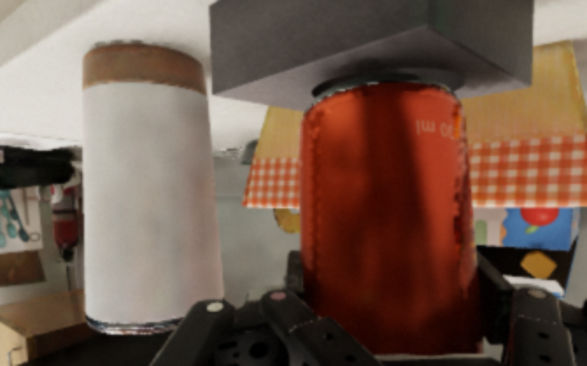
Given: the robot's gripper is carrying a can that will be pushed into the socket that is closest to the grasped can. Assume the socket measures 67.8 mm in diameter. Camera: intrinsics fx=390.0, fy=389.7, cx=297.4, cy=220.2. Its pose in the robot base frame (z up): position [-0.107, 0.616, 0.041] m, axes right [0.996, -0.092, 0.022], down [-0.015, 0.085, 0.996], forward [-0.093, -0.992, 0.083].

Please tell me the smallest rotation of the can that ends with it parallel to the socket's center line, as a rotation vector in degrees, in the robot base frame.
[13, -1, 0]

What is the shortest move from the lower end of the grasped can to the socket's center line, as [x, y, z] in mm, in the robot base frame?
[5.7, -17.7, 0.0]

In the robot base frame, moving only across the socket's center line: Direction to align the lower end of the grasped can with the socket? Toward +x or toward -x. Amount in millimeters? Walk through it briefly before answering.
Move to the right ≈ 3.6 mm, along [0.99, 0.12, 0.00]
Move away from the viewer ≈ 18.3 mm, along [0.12, -0.99, 0.00]
x: 3.6 × 0.99 + 18.3 × 0.12 = 5.8 mm
=> +x, 5.8 mm

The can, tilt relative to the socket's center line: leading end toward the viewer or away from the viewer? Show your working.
If it were straight, the can would be seen about 79° from end-on
It's seen about 65° from end-on
Its tail end leans 79 - 65 = 14° toward the viewer, so its leading end points away from the viewer
=> Away

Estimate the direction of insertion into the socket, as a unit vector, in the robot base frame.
[0.00, 0.00, -1.00]

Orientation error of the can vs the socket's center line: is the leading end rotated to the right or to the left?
Left

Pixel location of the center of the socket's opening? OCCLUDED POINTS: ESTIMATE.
(385, 90)

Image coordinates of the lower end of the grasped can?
(377, 104)

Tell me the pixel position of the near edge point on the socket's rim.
(386, 68)

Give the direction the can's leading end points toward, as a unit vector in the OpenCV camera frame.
[-0.02, -0.99, 0.15]

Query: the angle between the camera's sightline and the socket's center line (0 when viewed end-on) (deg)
77°

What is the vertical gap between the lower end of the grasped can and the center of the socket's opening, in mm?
9.6 mm

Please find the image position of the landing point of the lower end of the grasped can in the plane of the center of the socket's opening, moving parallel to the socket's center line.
(377, 80)

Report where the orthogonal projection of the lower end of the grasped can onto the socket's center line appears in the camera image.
(385, 111)
